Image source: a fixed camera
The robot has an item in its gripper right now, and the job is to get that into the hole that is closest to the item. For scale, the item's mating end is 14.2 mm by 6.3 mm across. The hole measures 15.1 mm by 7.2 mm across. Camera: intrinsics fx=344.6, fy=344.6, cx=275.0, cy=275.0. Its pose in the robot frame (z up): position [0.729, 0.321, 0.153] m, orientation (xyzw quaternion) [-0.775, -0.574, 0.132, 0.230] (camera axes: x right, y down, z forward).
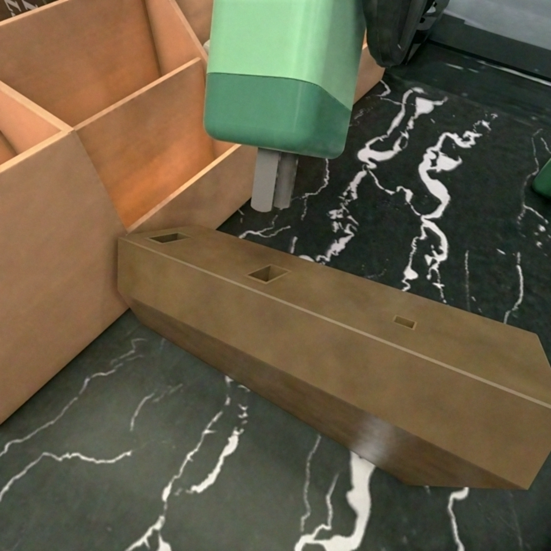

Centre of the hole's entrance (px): [268, 273]
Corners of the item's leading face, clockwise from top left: [249, 209], [271, 205], [290, 209], [270, 214]
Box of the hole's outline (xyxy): [247, 265, 288, 282]
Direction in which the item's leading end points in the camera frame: [-0.15, 0.93, 0.33]
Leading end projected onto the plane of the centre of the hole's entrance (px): [259, 280]
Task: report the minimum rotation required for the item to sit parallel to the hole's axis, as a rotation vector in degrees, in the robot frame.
[0, 1, -1]
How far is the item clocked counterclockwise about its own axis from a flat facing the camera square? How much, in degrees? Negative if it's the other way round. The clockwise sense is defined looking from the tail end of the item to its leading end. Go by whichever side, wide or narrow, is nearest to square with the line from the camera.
-24
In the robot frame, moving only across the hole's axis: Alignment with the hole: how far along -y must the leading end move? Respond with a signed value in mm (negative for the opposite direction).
-4.8
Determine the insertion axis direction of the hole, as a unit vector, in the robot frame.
[0.55, -0.31, -0.78]
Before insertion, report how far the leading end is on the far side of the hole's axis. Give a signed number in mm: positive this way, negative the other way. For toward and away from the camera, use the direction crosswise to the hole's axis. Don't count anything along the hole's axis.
-8.3
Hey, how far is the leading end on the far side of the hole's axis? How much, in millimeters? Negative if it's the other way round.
-8.3
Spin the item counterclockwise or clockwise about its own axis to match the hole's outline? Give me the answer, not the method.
Clockwise
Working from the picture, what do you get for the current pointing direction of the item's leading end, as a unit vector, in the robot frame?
[0.57, -0.29, -0.77]
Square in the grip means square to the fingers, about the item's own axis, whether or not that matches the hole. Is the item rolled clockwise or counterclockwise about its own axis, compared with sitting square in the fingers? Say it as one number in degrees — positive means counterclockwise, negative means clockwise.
6
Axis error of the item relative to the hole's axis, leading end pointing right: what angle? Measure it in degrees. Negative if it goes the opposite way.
1
